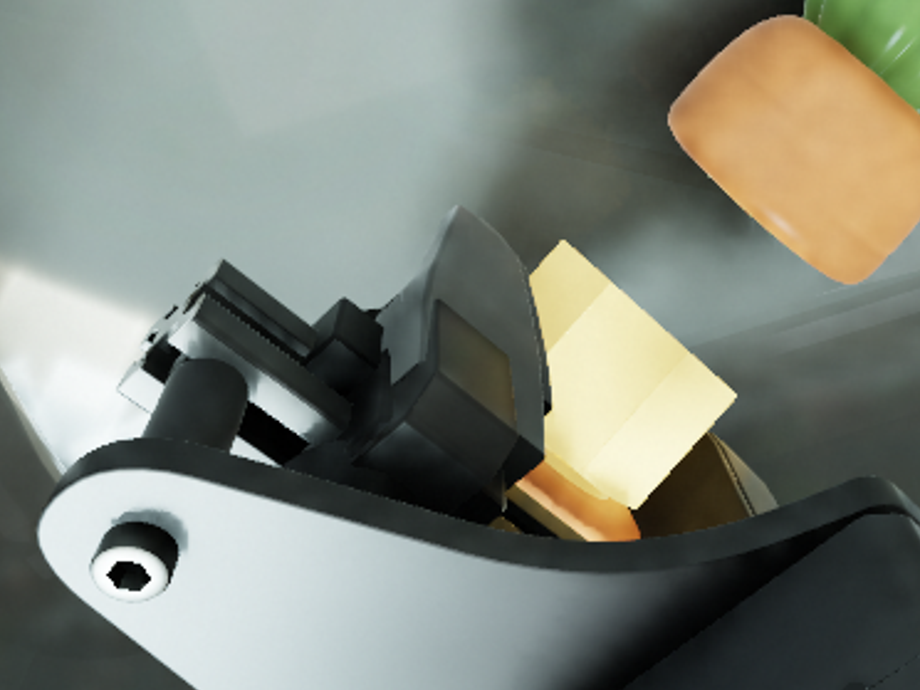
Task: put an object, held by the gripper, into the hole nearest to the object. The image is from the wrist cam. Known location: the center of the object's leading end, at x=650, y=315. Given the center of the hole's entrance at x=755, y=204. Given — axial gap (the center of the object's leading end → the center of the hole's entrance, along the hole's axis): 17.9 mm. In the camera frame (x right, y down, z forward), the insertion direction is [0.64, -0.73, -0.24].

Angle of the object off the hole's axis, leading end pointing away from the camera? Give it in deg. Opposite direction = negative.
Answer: 14
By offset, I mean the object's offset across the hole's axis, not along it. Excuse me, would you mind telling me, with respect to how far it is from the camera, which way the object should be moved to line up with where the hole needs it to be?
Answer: Farther from the camera
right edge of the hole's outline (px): x=837, y=277
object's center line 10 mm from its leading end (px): x=598, y=374
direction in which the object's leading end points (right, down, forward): [0.66, -0.75, 0.00]
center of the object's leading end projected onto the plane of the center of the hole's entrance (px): x=744, y=212
